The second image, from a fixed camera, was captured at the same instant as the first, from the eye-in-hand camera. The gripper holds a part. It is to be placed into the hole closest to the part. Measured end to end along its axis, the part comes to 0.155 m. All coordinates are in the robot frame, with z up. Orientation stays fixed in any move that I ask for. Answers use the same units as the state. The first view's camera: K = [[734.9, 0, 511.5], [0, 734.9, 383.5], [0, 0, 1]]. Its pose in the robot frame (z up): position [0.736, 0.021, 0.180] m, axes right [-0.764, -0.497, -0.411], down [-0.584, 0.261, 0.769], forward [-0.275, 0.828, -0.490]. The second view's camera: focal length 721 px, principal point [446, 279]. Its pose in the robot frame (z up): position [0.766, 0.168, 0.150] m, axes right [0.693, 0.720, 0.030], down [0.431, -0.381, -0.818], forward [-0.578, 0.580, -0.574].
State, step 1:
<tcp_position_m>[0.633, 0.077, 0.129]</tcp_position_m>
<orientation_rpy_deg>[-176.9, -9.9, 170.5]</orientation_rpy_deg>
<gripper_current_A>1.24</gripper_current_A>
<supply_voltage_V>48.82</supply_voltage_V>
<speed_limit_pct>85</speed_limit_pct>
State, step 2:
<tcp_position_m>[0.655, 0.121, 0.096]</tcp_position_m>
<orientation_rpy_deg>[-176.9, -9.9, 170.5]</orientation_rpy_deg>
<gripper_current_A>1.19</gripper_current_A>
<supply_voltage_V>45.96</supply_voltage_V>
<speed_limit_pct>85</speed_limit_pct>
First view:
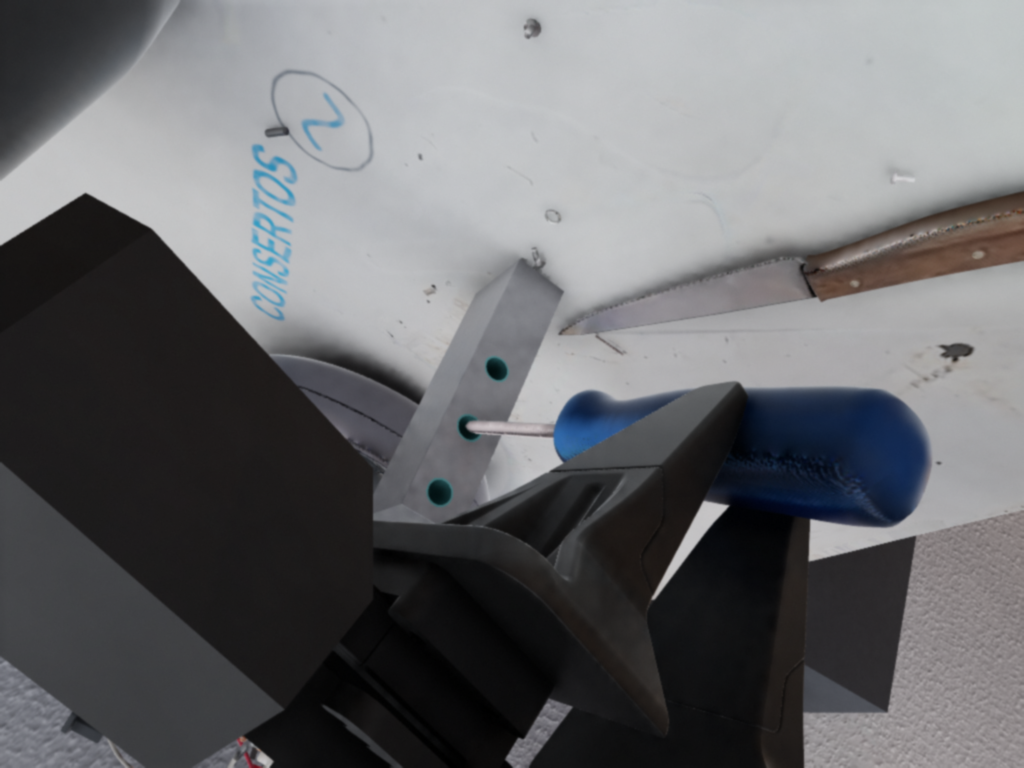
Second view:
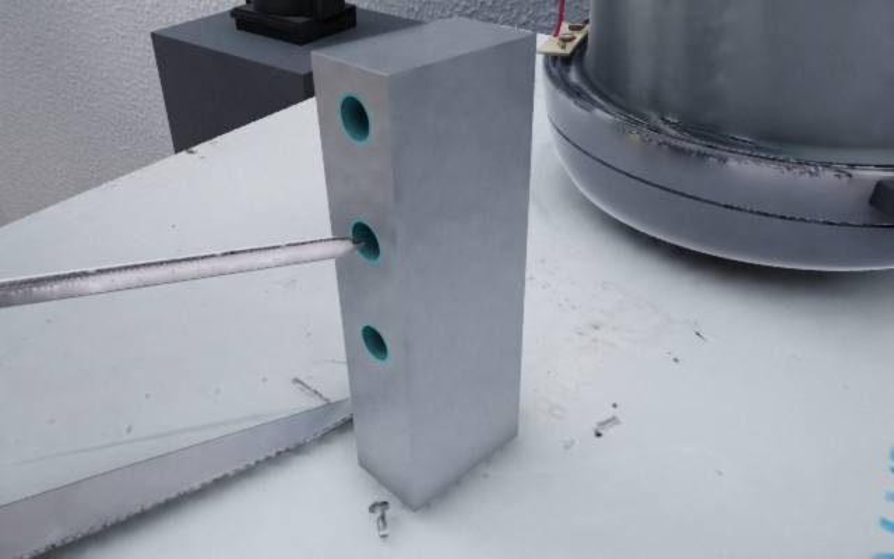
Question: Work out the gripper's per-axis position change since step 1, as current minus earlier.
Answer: [0.022, 0.044, -0.033]
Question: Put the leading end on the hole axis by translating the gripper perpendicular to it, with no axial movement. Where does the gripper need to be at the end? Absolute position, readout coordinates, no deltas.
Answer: [0.653, 0.121, 0.095]
